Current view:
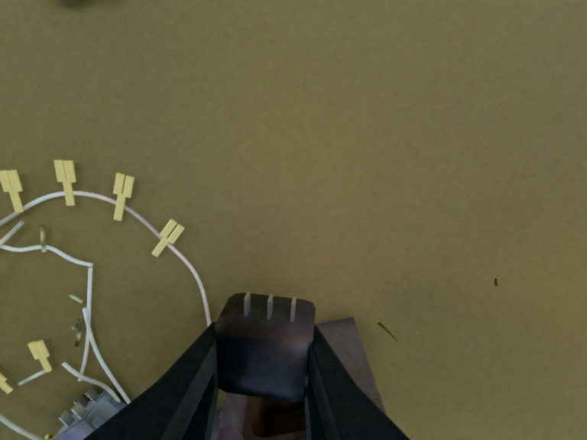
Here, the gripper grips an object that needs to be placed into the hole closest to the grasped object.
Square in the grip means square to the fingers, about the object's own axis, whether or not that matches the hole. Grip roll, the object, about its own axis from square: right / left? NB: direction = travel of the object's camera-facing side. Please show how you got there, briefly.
Across its leading end, its midline runs from x=224, y=363 to x=309, y=375
Square in the fingers, that would run from x=222, y=368 to x=309, y=370
So it's rolled about 9° left
Answer: left
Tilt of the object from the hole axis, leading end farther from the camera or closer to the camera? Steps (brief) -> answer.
If it were straight, the object would be seen about 50° from end-on
It's seen about 44° from end-on
Its back end leans 50 - 44 = 6° closer to the camera, so its leading end points farther from the camera
Answer: farther
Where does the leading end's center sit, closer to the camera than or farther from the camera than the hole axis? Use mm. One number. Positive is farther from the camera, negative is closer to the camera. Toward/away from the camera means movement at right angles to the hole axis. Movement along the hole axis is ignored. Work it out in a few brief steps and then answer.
Leading end at x=266, y=369, hole at x=292, y=403
Gap along the axis ≈ 27.3 mm
Pushed straight in, it lands at x=283, y=431
Its miss has a component of 23.2 px closer to the camera
Scale that way ≈ 2.31 px/mm
Offset = 23.2 / 2.31 = 10.0 mm
Answer: -10.0
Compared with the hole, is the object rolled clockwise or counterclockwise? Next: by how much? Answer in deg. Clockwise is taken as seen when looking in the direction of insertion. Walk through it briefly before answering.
Across its leading end, its midline runs from x=224, y=363 to x=309, y=375
Matched to the hole, that would run from x=222, y=368 to x=309, y=370
So it's rolled about 8° clockwise
Answer: 8° clockwise
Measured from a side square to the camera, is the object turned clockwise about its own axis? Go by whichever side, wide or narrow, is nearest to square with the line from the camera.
yes
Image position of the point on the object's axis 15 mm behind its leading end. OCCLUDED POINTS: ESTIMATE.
x=267, y=332
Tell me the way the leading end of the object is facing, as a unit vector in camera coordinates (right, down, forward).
[-0.05, 0.93, 0.35]
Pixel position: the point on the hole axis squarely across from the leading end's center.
x=277, y=345
